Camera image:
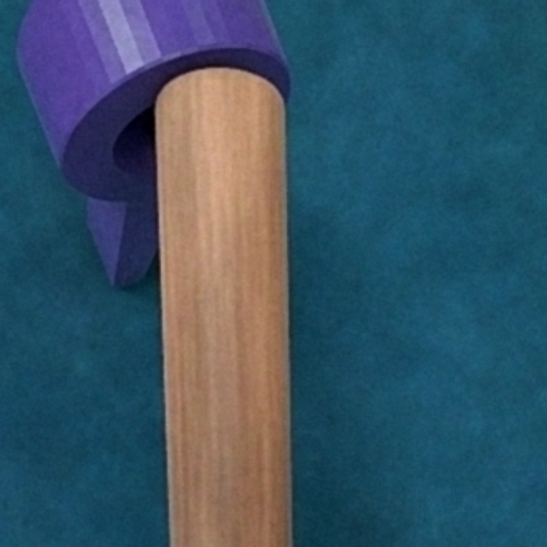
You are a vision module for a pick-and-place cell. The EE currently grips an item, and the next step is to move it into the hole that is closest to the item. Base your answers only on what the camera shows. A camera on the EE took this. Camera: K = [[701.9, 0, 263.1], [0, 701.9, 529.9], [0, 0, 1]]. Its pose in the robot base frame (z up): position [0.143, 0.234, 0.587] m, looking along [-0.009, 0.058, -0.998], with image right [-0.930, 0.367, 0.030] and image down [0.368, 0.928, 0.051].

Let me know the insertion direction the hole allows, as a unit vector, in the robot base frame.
[0.00, -1.00, 0.00]
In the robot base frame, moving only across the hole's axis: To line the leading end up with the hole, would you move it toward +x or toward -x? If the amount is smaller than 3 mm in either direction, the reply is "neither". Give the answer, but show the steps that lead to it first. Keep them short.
Move to the right ≈ -10.6 mm, along [-0.99, 0.00, 0.13]
Move away from the viewer ≈ 16.2 mm, along [-0.13, 0.00, -0.99]
x: -10.6 × -0.99 + 16.2 × -0.13 = 8.4 mm
Answer: +x
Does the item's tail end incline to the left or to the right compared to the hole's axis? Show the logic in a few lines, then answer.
Leading end at (220, 97)
50 mm back along its center line: (226, 361)
If it were straight, that would be at (314, 342)
The difference has a component of 88.7 px to the left
At about 5.07 px/mm, that's 88.7 / 5.07 = 17.5 mm
Its tail end leans asin(17.5 / 50) = 20° that way, so its leading end points to the right
Answer: left
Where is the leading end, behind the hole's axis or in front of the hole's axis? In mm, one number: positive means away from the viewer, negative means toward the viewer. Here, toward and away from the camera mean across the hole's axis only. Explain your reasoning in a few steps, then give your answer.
Leading end at (220, 97), hole at (178, 135)
Gap along the axis ≈ 4.8 mm
Pushed straight in, it lands at (210, 73)
Its miss has a component of 42.5 px toward the viewer
Scale that way ≈ 2.62 px/mm
Offset = 42.5 / 2.62 = 16.2 mm
Answer: -16.2
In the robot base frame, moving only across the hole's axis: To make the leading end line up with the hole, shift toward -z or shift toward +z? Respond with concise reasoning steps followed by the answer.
Move to the right ≈ -10.6 mm, along [-0.99, 0.00, 0.13]
Move away from the viewer ≈ 16.2 mm, along [-0.13, 0.00, -0.99]
z: -10.6 × 0.13 + 16.2 × -0.99 = -17.4 mm
Answer: -z
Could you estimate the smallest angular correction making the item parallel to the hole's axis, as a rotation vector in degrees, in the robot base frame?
[3, 0, 20]
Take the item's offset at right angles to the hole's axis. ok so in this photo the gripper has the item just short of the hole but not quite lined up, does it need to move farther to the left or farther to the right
farther to the left
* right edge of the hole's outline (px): (243, 105)
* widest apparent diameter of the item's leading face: 125 px
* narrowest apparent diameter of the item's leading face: 64 px
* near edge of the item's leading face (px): (209, 62)
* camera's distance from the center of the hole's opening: 17.6 cm
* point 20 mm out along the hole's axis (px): (212, 223)
